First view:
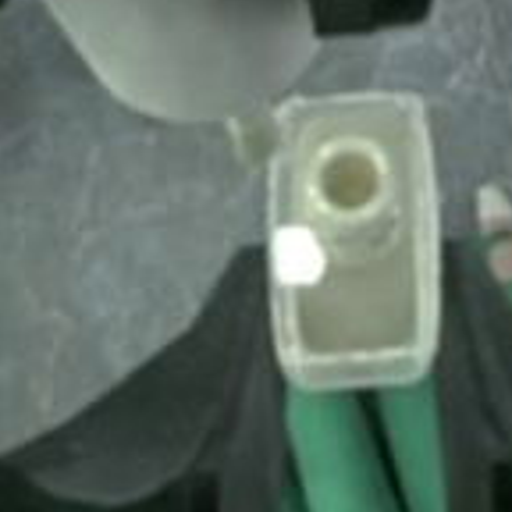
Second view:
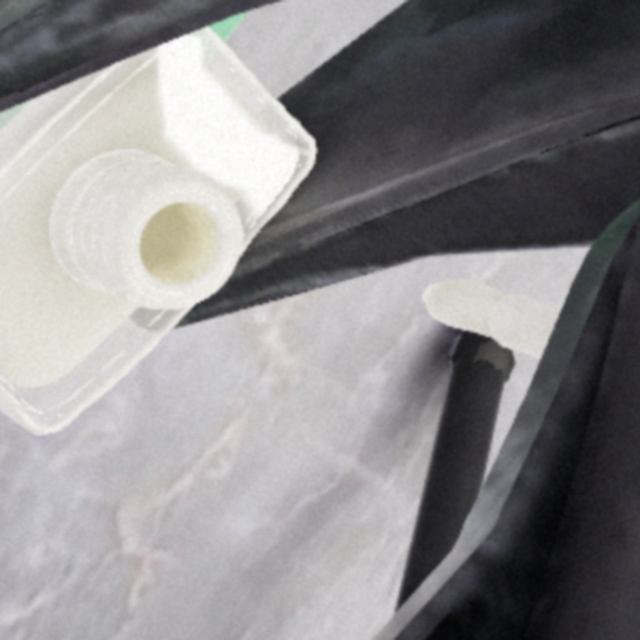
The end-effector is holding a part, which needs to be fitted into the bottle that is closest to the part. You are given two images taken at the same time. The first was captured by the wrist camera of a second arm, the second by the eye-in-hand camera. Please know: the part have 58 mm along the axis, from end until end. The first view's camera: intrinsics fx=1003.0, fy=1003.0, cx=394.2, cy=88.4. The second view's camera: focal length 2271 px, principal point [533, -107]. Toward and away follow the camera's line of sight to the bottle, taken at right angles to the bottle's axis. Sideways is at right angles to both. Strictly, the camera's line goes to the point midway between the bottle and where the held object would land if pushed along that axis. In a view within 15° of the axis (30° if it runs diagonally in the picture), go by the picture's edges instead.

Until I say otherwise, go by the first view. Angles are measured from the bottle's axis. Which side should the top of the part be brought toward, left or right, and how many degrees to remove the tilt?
Right, 1.5°
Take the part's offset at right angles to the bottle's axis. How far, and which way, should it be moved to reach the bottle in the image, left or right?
7.7 mm right
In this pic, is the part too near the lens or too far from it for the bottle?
Too near
